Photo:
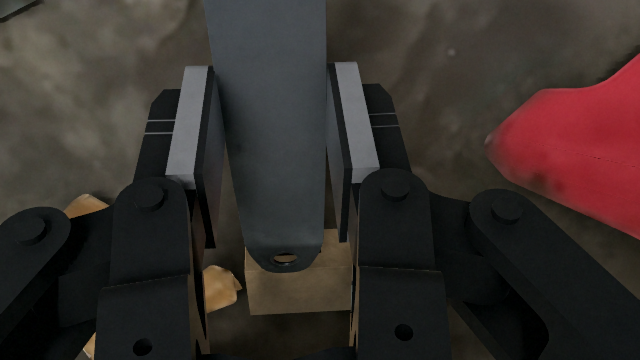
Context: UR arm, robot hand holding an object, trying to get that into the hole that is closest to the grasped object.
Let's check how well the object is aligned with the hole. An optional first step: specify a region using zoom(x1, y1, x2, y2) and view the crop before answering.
zoom(140, 60, 440, 360)
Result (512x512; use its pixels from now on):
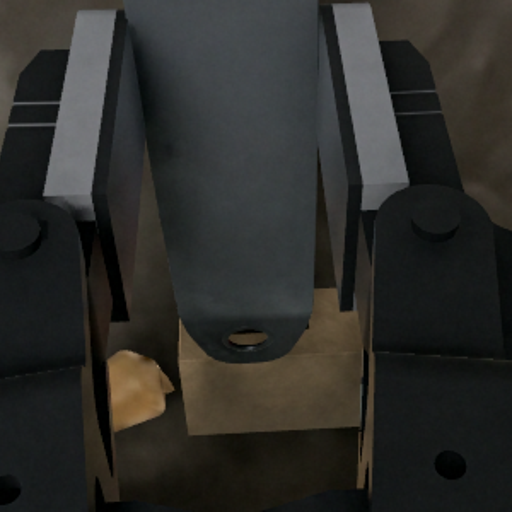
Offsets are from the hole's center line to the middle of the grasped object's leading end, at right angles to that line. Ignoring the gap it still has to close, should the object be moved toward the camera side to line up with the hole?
No
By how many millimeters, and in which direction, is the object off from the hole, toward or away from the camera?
12.4 mm toward the camera
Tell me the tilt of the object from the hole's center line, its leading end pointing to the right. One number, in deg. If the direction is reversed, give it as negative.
1
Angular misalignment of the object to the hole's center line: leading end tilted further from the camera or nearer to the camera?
further
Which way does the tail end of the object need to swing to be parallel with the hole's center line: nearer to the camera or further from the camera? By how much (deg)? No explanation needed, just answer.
further, 9°
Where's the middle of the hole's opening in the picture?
(258, 329)
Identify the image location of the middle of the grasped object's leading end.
(250, 361)
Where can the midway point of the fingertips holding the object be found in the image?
(228, 91)
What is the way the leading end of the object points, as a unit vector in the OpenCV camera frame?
[-0.01, 0.59, 0.81]
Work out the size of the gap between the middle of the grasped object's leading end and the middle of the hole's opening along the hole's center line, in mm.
5.3 mm
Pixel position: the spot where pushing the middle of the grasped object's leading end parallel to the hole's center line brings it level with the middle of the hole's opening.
(250, 376)
